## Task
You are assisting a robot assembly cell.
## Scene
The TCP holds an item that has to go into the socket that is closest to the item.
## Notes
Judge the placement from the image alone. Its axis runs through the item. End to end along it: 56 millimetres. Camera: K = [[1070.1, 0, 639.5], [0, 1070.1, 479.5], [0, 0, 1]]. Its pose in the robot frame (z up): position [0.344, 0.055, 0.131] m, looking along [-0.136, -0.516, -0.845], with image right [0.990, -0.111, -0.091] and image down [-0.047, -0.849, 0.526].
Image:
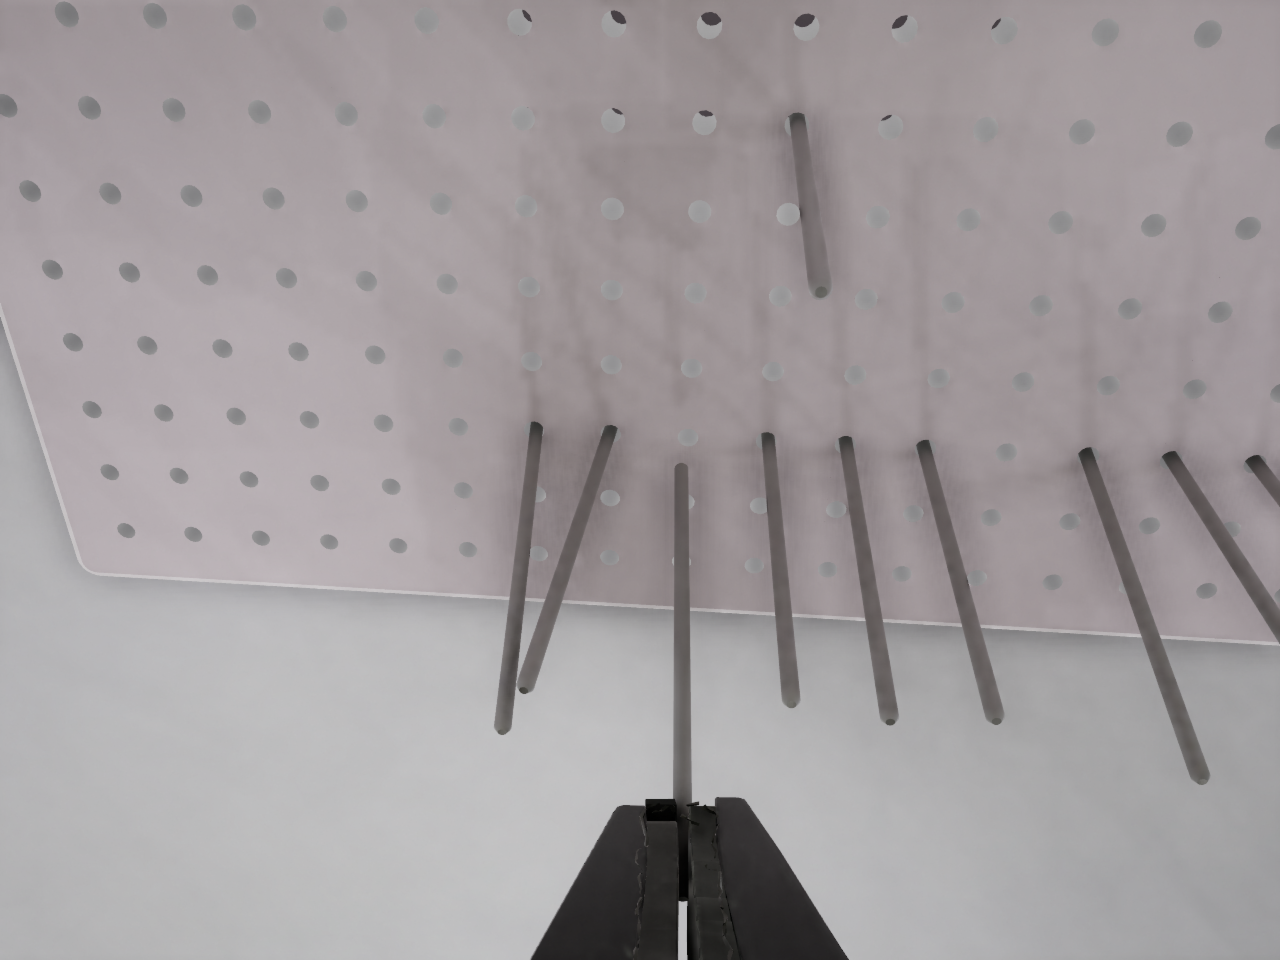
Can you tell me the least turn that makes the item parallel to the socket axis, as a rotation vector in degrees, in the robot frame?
[-9, -3, 0]
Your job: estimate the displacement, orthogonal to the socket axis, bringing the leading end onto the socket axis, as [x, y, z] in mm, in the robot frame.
[0.4, -0.1, 0.0]
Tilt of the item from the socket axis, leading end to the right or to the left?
left
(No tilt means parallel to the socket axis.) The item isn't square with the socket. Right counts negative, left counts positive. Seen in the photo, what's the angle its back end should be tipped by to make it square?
4°
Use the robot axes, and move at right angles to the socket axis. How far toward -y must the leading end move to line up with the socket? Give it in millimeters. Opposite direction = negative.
0.1
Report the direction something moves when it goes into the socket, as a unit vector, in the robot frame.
[0.00, 0.00, -1.00]
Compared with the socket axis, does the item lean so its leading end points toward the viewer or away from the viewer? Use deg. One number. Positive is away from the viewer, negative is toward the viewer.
-9
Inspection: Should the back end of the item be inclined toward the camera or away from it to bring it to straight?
The back end should be inclined 9° toward the camera.
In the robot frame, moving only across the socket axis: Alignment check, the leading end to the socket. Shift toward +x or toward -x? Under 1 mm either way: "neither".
neither
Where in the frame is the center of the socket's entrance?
(688, 437)
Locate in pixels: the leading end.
(681, 465)
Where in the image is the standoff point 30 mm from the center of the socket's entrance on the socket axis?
(672, 580)
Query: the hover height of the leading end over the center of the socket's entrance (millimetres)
6.9
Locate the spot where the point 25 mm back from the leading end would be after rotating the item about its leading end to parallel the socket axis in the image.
(666, 591)
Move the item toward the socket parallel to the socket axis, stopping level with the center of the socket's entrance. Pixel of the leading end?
(684, 437)
